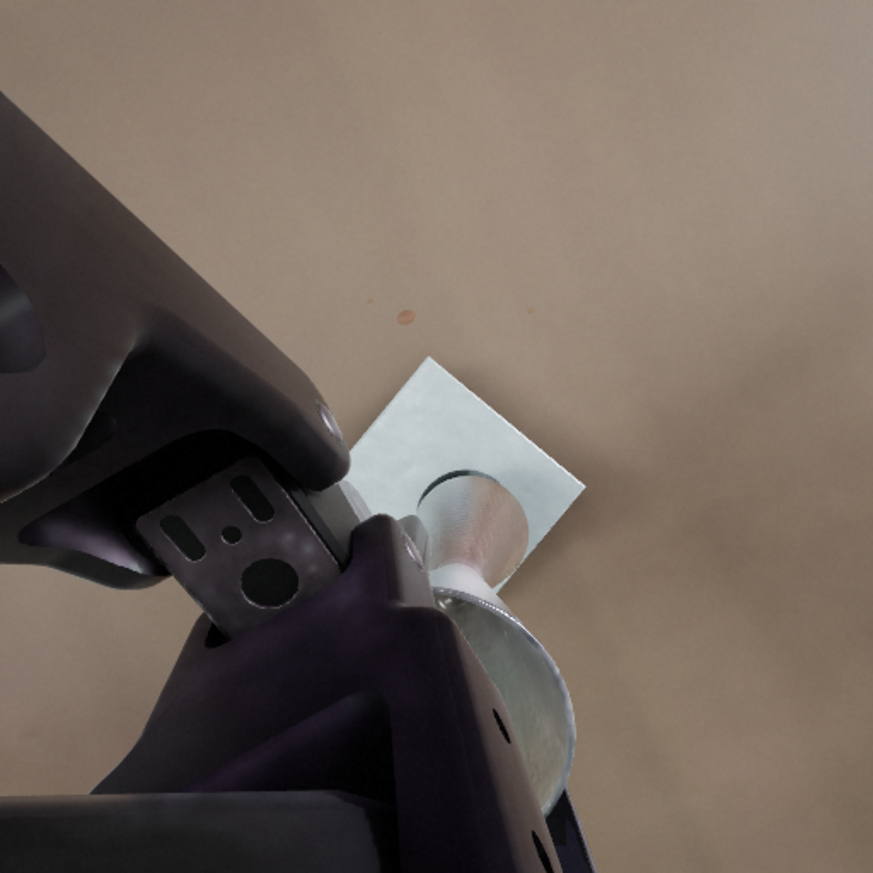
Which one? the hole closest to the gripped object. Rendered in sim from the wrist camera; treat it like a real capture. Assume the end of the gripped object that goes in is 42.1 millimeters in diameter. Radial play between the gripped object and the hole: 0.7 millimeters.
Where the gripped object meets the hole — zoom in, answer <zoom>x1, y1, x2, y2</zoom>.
<zoom>340, 410, 560, 630</zoom>
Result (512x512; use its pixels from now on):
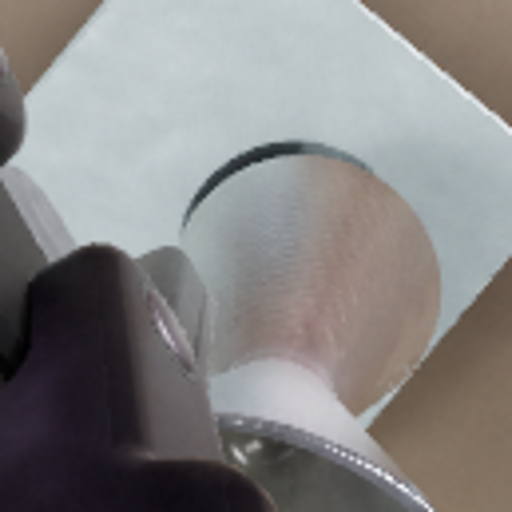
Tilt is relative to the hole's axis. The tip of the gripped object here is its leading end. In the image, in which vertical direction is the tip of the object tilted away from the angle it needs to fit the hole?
Up
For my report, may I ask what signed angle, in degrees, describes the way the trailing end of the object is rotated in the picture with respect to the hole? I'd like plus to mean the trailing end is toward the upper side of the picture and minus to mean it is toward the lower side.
-4°
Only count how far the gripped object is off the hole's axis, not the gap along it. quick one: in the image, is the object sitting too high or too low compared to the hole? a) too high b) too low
a
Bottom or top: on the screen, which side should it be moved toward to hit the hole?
bottom
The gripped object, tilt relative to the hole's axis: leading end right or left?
right
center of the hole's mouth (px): [294, 258]
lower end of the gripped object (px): [305, 287]
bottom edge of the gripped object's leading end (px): [305, 417]
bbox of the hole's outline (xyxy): [177, 141, 412, 375]
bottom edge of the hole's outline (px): [294, 376]
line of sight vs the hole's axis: 11°
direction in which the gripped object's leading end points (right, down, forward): [0.12, -0.10, 0.99]
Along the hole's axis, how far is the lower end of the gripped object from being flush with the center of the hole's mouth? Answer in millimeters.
Hard to tell from nearly end-on: probably 19 to 44 mm. A side view would settle it.
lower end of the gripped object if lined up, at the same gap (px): [306, 298]
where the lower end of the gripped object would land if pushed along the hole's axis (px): [293, 249]
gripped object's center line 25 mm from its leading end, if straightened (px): [316, 323]
